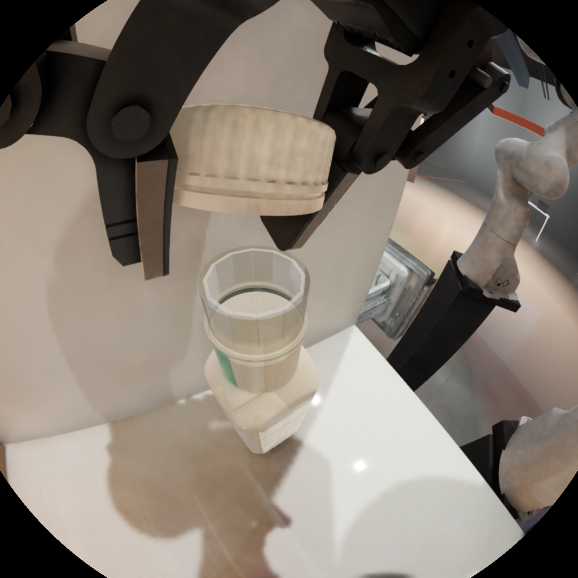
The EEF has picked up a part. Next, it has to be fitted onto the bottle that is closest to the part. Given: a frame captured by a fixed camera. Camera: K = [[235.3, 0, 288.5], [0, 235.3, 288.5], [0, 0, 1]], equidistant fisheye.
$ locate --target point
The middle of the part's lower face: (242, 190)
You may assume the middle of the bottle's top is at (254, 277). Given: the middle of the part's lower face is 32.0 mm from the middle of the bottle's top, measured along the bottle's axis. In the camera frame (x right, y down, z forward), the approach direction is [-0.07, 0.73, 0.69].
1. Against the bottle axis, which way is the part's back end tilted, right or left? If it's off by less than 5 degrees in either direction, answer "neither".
right
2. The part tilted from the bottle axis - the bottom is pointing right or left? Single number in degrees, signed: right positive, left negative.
-7
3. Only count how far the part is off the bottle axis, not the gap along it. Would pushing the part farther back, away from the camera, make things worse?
No
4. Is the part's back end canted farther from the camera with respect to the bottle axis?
yes
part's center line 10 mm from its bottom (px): (247, 152)
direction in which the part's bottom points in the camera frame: [-0.17, 0.81, 0.57]
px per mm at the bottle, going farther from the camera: 1.9
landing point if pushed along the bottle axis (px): (247, 283)
